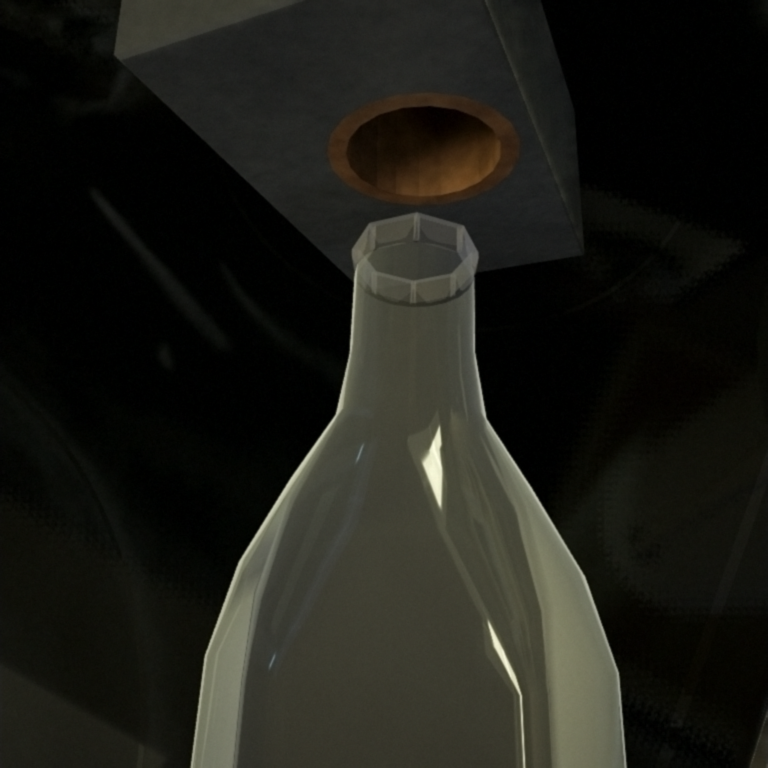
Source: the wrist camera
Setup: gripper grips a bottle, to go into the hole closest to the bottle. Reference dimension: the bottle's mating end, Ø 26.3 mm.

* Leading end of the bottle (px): (415, 250)
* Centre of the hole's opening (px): (423, 155)
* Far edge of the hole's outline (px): (422, 196)
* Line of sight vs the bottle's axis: 56°
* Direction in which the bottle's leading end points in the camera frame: [0.04, -0.91, 0.42]

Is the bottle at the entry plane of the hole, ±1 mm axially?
No
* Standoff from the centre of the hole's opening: 16 mm
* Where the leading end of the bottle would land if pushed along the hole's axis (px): (415, 182)
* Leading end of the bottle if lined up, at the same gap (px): (423, 227)
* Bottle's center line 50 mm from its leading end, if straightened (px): (414, 494)

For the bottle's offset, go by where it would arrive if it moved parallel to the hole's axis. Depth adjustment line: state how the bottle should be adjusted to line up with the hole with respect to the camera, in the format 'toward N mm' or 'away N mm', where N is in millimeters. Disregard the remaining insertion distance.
toward 10 mm

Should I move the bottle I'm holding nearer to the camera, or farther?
I should move it nearer.

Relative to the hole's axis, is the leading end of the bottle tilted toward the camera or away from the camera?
Away

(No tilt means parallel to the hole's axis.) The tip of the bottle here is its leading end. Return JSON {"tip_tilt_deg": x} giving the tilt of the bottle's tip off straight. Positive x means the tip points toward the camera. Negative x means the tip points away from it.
{"tip_tilt_deg": -7}

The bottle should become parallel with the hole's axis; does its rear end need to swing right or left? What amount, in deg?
Right, 1°
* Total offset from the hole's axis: 10 mm
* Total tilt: 7°
